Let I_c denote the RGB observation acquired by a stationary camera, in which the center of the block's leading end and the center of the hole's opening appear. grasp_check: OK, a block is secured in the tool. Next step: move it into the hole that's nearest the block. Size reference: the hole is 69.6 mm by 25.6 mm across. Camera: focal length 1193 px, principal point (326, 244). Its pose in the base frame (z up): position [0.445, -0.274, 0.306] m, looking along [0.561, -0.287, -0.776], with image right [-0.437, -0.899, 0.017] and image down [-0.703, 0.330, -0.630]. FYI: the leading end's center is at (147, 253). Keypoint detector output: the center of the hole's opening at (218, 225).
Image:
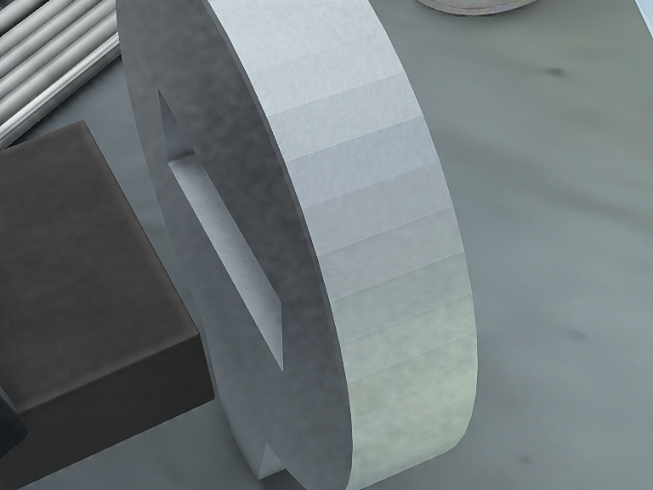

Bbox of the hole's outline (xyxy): [157, 87, 283, 373]
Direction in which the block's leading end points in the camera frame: [0.89, -0.39, 0.25]
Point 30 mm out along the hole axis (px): (91, 269)
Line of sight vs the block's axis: 84°
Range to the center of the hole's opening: 27.1 cm
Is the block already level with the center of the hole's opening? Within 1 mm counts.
No
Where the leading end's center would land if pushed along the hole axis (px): (218, 228)
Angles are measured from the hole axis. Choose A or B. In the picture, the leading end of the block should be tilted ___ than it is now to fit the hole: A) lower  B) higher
A
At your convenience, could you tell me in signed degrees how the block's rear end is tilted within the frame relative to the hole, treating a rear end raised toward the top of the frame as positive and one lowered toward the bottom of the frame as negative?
-3°
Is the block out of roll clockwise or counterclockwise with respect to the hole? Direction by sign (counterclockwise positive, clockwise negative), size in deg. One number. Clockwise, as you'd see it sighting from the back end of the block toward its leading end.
1
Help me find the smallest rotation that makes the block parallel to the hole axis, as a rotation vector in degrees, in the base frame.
[4, 0, -1]
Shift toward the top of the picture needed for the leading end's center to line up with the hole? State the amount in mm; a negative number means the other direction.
0.7
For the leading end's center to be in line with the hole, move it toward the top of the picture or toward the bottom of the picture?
Up
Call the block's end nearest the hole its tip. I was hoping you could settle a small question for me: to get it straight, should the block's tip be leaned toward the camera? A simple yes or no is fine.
No
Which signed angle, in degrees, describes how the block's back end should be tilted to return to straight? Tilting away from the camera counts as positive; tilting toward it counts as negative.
-2°
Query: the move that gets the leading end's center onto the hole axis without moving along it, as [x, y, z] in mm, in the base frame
[0.3, 0.0, 0.8]
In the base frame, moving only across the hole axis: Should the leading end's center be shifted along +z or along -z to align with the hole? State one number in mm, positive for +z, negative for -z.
0.8
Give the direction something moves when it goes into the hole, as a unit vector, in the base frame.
[0.00, -1.00, 0.00]
